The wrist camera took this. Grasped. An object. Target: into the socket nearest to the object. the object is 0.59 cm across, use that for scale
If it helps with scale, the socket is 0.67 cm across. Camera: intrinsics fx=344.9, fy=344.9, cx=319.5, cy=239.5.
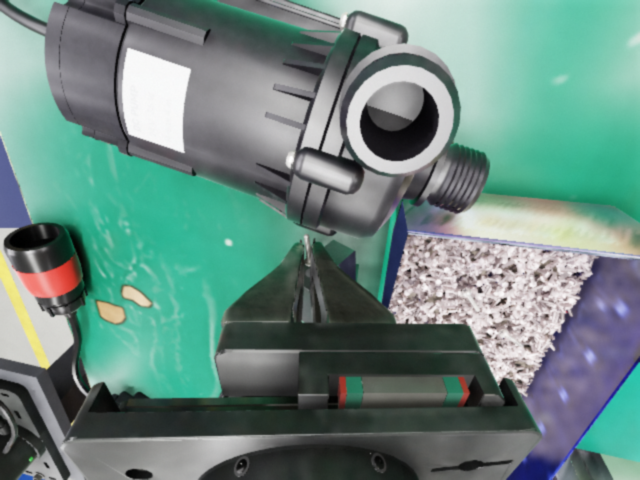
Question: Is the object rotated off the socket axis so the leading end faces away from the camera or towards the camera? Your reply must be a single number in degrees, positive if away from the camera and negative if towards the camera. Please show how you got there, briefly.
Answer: If it were straight, the object would be seen about 46° from end-on
It's seen about 45° from end-on
Its rear end leans 46 - 45 = 1° towards the camera, so its leading end points away from the camera
Answer: 1

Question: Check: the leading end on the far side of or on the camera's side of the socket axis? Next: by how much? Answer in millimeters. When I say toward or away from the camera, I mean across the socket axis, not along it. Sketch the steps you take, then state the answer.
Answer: Leading end at (310, 263), socket at (311, 272)
Gap along the axis ≈ 2.4 mm
Pushed straight in, it lands at (310, 267)
Its miss has a component of 5.5 px away from the camera
Scale that way ≈ 1.4 px/mm
Offset = 5.5 / 1.4 = 3.9 mm
Answer: Far side, 3.9 mm

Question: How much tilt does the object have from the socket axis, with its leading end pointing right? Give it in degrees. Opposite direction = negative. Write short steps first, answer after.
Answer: Leading end at (310, 263)
20 mm back along its center line: (306, 234)
If it were straight, that would be at (306, 233)
The difference has a component of 0.4 px left
At about 2.12 px/mm, that's 0.4 / 2.12 = 0.2 mm
Its rear end leans asin(0.2 / 20) = 1° that way, so its leading end points right
Answer: 1
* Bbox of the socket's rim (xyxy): [305, 267, 318, 277]
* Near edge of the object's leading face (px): (310, 268)
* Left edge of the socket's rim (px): (305, 273)
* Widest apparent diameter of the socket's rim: 14 px
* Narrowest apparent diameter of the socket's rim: 10 px
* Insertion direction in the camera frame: [0.07, 0.75, 0.65]
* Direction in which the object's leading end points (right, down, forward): [0.08, 0.75, 0.66]
